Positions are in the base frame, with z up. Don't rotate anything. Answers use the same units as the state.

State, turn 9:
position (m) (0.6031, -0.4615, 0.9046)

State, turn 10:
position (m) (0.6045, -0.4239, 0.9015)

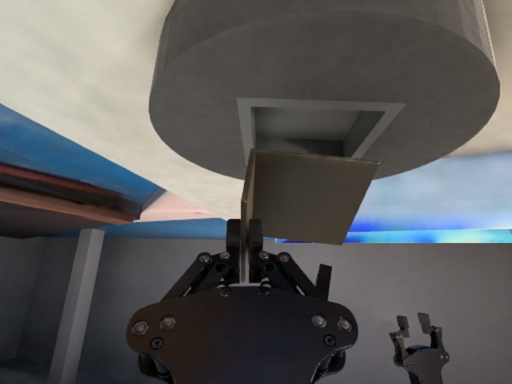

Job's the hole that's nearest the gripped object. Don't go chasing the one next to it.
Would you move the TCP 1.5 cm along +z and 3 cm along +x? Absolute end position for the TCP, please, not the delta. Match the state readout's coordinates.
(0.6345, -0.4239, 0.9165)
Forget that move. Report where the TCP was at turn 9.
(0.6031, -0.4615, 0.9046)
